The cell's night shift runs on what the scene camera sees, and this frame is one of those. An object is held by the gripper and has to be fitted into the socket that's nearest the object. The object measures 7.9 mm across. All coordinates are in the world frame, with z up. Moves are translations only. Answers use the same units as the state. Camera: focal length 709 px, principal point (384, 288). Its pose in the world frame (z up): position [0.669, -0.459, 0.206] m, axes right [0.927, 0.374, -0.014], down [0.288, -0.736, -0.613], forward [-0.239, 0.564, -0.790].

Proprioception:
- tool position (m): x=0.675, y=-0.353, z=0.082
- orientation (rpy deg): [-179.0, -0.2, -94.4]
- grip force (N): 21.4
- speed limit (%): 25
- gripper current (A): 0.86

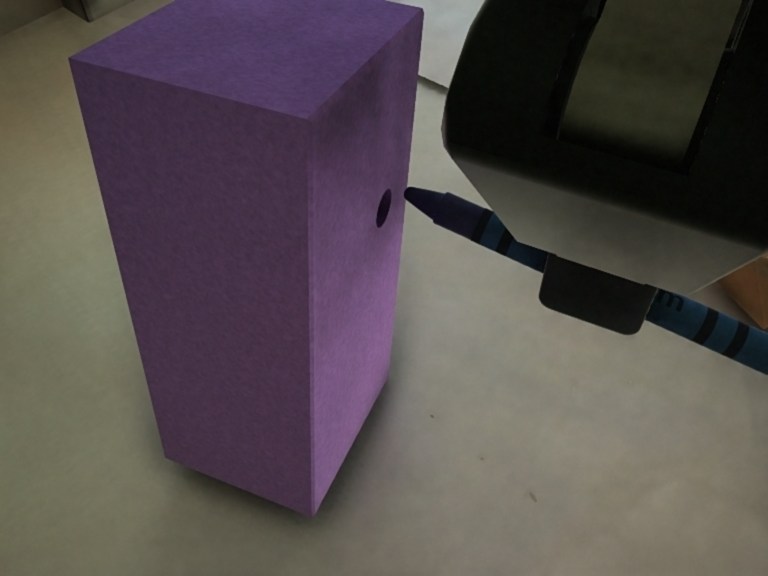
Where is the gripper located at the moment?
x=0.675, y=-0.353, z=0.082
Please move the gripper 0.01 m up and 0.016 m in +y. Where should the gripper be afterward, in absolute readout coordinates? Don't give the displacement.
x=0.675, y=-0.337, z=0.092
